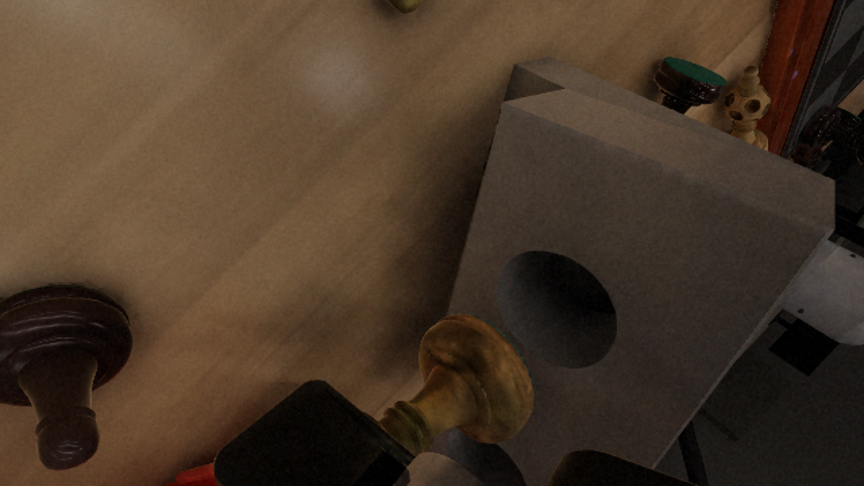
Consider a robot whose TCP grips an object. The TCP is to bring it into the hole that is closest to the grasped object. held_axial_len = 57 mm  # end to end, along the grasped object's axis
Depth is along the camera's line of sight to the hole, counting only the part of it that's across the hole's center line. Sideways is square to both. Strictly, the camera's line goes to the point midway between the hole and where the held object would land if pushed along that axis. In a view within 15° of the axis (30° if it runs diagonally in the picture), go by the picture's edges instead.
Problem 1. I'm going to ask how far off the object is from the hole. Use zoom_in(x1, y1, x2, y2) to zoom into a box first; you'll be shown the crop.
zoom_in(310, 156, 640, 486)
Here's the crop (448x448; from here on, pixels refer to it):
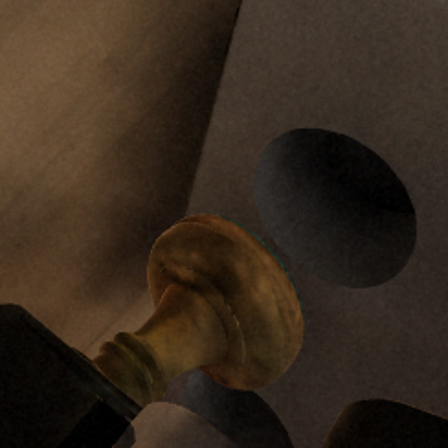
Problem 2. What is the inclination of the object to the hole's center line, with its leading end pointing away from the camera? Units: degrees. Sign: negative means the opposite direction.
-5
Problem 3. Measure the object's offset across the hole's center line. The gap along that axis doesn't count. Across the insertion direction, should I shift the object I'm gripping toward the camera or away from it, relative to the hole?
I should shift it toward the camera.
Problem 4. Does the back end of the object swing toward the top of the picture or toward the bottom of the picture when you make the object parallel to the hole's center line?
down
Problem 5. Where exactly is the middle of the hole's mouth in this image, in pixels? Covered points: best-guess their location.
(327, 209)
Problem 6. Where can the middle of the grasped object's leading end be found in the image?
(237, 287)
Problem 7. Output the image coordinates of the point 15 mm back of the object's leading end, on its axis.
(182, 330)
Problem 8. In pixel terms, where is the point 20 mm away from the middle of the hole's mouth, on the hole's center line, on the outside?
(277, 258)
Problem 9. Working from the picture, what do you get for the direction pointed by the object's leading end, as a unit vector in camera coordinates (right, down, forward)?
[0.70, -0.32, 0.64]
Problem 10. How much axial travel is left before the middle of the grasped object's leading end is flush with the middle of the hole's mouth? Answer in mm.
20 mm
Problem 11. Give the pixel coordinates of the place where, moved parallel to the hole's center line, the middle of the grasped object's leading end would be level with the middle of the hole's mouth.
(289, 237)
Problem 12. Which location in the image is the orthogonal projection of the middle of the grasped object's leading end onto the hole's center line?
(276, 260)
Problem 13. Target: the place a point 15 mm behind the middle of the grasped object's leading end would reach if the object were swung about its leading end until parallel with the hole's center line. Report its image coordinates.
(190, 333)
